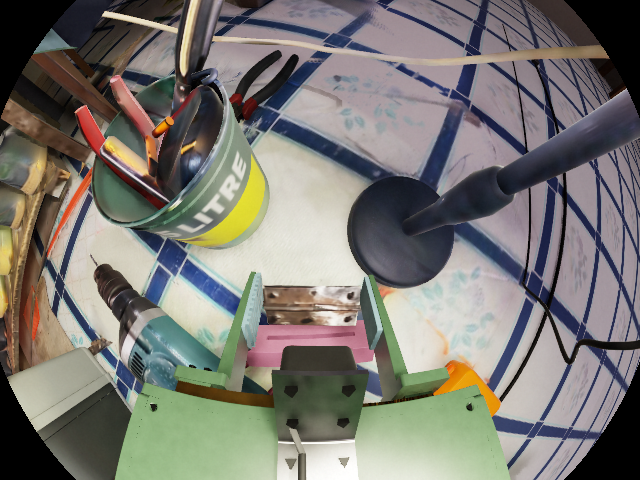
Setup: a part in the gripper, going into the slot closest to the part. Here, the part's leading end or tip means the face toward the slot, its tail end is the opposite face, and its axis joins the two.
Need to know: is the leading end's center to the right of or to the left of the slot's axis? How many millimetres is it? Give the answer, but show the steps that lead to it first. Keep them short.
Leading end at (312, 325), slot at (310, 336)
Gap along the axis ≈ 14.8 mm
Pushed straight in, it lands at (313, 337)
Its miss has a component of 2.9 px to the right
Scale that way ≈ 1.2 px/mm
Offset = 2.9 / 1.2 = 2.4 mm
Answer: 2.4 mm right

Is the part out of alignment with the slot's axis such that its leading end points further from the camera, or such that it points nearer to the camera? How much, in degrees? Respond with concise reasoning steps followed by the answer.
If it were straight, the part would be seen about 45° from end-on
It's seen about 44° from end-on
Its tail end leans 45 - 44 = 1° nearer to the camera, so its leading end points further from the camera
Answer: 1 degree further

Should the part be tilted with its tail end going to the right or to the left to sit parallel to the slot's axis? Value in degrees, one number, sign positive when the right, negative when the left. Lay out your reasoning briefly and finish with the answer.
Leading end at (312, 325)
30 mm back along its center line: (314, 296)
If it were straight, that would be at (309, 296)
The difference has a component of 4.4 px to the right
At about 1.39 px/mm, that's 4.4 / 1.39 = 3.2 mm
Its tail end leans asin(3.2 / 30) = 6° that way, so its leading end points to the left
Answer: -6
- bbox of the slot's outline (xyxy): [266, 331, 354, 339]
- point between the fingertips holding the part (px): (311, 287)
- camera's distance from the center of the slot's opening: 20.3 cm
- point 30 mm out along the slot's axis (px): (307, 310)
